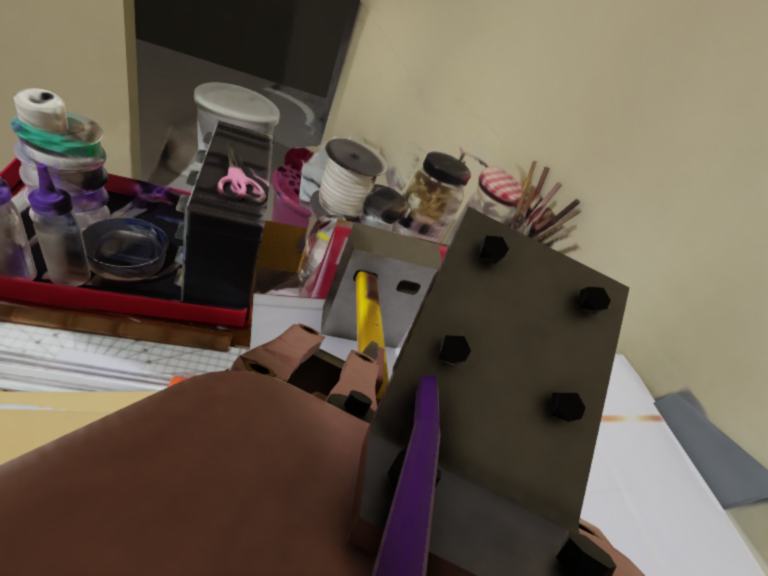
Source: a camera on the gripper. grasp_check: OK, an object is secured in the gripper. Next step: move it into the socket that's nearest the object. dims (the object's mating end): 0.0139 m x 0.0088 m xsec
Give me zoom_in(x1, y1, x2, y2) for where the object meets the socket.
zoom_in(300, 240, 430, 370)
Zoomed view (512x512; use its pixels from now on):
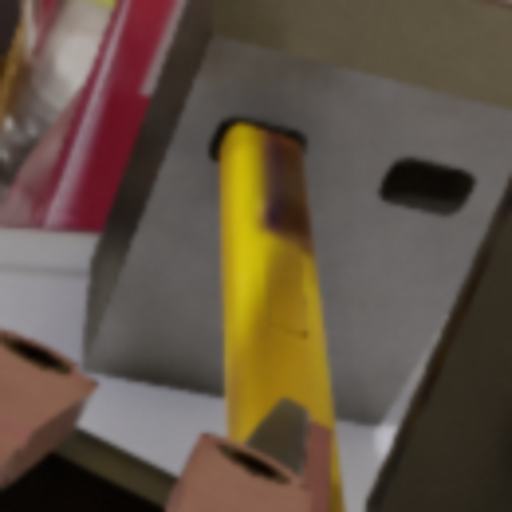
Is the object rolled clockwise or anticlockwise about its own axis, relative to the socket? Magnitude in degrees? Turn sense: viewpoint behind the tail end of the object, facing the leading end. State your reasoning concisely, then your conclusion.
Across its leading end, its midline runs from [226, 136] to [294, 158]
Matched to the socket, that would run from [225, 137] to [295, 156]
So it's rolled about 4° clockwise
Answer: clockwise, 4°
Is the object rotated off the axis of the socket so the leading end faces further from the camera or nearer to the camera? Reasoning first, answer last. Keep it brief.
If it were straight, the object would be seen about 42° from end-on
It's seen about 30° from end-on
Its tail end leans 42 - 30 = 12° nearer to the camera, so its leading end points further from the camera
Answer: further
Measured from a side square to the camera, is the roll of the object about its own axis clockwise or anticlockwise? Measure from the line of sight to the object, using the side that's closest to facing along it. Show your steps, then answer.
Across its leading end, its midline runs from [226, 136] to [294, 158]
Square to the camera, that would run from [223, 149] to [297, 144]
So it's rolled about 25° clockwise
Answer: clockwise
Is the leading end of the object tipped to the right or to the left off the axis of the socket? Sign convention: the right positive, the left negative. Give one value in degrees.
-2
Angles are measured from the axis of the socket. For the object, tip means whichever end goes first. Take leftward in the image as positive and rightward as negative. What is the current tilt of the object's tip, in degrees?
2°
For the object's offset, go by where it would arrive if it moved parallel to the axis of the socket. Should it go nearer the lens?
No
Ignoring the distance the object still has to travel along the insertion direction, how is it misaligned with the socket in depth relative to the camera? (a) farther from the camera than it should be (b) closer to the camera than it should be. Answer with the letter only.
b
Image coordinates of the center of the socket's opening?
[258, 147]
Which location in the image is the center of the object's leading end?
[260, 147]
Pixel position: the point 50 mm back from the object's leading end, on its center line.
[272, 316]
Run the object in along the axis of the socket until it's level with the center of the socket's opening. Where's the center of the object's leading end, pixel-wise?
[260, 112]
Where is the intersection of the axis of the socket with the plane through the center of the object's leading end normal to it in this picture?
[258, 182]
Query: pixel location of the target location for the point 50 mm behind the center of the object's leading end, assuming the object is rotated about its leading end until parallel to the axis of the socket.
[264, 368]
